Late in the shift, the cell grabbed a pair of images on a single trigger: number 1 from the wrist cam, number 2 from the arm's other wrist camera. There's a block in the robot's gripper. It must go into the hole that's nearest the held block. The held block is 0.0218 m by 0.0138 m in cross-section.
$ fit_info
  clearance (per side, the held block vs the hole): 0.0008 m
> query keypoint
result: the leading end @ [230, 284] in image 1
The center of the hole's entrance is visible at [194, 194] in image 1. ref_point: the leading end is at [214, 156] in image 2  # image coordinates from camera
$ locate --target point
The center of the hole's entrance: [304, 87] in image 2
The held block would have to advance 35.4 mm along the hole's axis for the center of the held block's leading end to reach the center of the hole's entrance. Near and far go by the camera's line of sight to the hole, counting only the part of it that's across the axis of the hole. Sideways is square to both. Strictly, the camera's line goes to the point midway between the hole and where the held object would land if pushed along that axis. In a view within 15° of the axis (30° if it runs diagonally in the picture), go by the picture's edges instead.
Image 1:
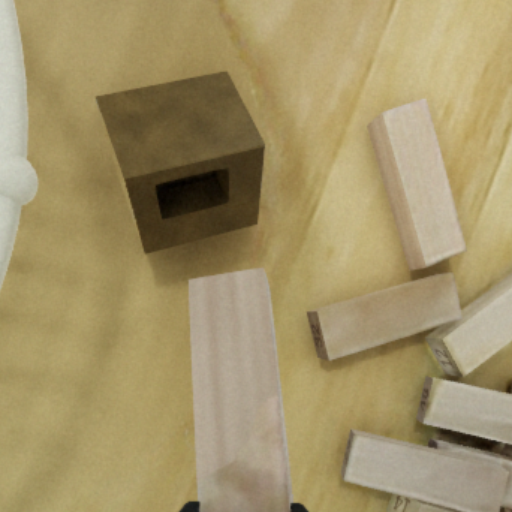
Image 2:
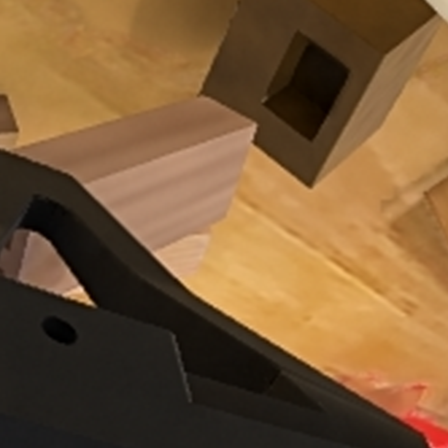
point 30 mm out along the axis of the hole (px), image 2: [228, 145]
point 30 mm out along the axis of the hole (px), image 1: [225, 269]
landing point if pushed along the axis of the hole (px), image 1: [193, 193]
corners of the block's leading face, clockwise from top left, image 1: [187, 278], [264, 266], [270, 289], [201, 299]

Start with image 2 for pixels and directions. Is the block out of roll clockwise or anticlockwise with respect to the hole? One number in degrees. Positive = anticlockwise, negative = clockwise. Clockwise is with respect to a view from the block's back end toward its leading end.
13

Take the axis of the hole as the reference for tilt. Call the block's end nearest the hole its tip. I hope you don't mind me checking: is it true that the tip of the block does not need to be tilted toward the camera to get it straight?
No
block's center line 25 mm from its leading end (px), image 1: [237, 366]
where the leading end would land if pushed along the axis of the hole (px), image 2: [306, 87]
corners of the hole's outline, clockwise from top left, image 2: [296, 28], [352, 70], [312, 143], [260, 103]
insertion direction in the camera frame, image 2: [0.60, -0.42, 0.68]

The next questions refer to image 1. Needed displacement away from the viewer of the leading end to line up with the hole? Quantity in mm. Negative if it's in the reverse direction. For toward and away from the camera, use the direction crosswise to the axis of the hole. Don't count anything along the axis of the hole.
0.5
